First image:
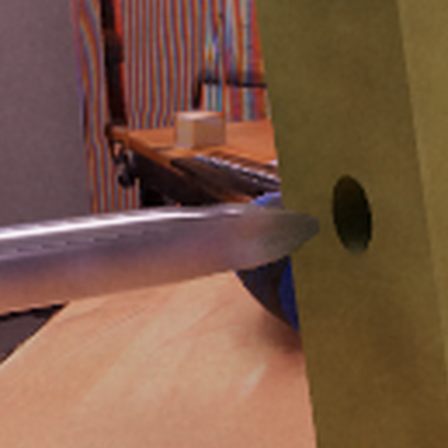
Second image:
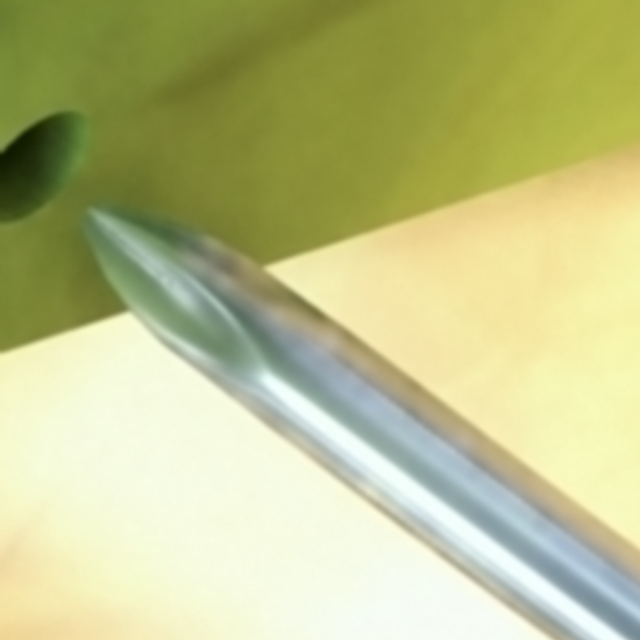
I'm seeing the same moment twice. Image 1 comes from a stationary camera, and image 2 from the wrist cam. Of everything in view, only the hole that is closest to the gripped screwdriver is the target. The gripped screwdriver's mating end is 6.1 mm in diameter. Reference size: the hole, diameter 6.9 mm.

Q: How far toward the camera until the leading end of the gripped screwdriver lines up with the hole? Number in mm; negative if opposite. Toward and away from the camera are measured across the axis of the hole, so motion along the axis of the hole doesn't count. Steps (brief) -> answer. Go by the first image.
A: The first image: leading end at (315, 224), hole at (351, 215)
The second image: leading end at (92, 214), hole at (35, 168)
Let g be the gap along the axis, d the offset away from the first image's camera, and s the offset downward in the first image
s ≈ 0.2 mm
In the first image it looks 3.1 mm out along the axis: 0.88 g + 0.48 d = 3.1
In the second image it looks 0.0 mm across the axis (down is positive): 0.77 d - 0.64 s = 0.0
Solving: g = 3.4 mm, d = 0.2 mm
Answer: 0.2
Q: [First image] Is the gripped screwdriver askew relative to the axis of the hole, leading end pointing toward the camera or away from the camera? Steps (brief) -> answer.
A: If it were straight, the gripped screwdriver would be seen about 63° from end-on
It's seen about 60° from end-on
Its back end leans 63 - 60 = 3° toward the camera, so its leading end points away from the camera
Answer: Away
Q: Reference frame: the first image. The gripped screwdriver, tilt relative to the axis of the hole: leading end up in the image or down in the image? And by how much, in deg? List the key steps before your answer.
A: Leading end at (315, 224)
20 mm back along its center line: (85, 258)
If it were straight, that would be at (82, 264)
The difference has a component of 5.4 px up in the image
At about 13.46 px/mm, that's 5.4 / 13.46 = 0.4 mm
Its back end leans asin(0.4 / 20) = 1° that way, so its leading end points down in the image
Answer: Down, 1 degree
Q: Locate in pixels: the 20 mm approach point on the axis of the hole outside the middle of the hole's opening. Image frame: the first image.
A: (125, 253)
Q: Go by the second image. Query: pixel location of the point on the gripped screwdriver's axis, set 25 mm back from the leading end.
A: (499, 522)
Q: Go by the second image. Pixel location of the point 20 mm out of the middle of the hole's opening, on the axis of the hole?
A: (358, 431)
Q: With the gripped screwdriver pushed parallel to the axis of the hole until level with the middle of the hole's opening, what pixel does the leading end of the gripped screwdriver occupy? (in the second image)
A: (38, 170)
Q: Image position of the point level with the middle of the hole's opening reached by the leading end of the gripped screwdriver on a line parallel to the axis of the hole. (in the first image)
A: (350, 218)
